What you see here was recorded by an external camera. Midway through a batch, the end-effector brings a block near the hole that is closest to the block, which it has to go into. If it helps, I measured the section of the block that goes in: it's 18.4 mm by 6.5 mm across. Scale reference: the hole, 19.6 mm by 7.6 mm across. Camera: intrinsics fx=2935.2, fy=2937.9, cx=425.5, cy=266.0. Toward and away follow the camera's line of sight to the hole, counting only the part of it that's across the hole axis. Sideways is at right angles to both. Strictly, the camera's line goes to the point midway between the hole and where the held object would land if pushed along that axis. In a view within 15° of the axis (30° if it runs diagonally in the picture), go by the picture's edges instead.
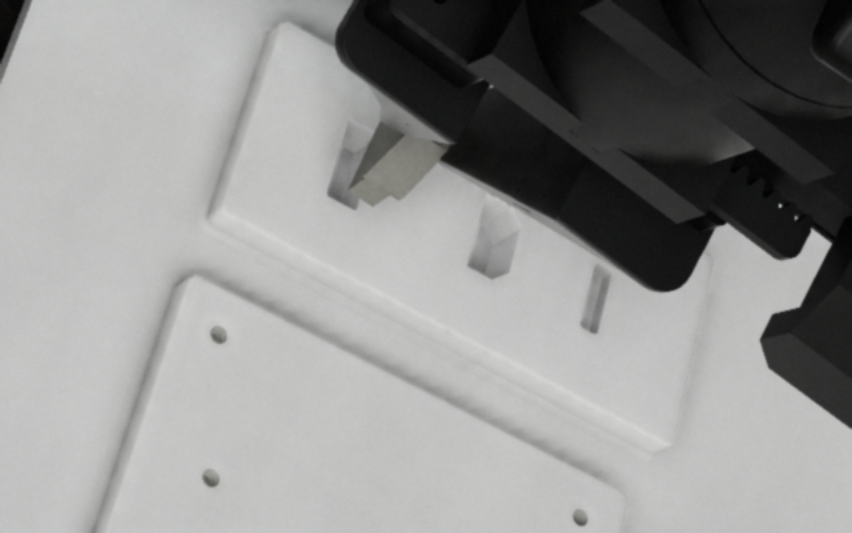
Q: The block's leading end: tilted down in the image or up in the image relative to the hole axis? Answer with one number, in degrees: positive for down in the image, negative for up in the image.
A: 0

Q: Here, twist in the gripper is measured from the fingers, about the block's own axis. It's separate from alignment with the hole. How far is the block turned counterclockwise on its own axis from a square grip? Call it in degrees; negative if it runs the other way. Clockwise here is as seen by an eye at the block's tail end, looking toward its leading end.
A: +1

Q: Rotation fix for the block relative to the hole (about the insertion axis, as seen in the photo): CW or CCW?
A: CCW

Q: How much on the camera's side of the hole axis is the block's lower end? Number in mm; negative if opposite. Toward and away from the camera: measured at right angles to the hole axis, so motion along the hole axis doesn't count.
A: +2.1

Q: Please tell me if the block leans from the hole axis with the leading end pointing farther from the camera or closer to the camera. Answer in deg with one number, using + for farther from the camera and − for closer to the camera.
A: +1

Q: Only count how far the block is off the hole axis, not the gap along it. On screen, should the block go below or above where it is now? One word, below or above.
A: above

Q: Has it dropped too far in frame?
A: Yes

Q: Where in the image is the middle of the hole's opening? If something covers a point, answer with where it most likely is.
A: (353, 164)

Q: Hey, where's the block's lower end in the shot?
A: (375, 164)

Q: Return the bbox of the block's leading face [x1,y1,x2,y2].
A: [347, 122, 403, 207]

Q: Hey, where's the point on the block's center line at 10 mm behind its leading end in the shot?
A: (399, 148)

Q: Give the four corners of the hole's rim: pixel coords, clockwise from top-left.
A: (349, 118), (379, 134), (356, 210), (326, 194)

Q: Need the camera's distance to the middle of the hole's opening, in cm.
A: 62.4 cm

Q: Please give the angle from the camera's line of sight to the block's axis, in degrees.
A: 37

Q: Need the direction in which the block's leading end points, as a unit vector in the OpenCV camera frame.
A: [-0.51, 0.31, 0.81]

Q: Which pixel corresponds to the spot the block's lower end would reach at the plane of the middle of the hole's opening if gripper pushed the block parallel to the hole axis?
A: (354, 179)
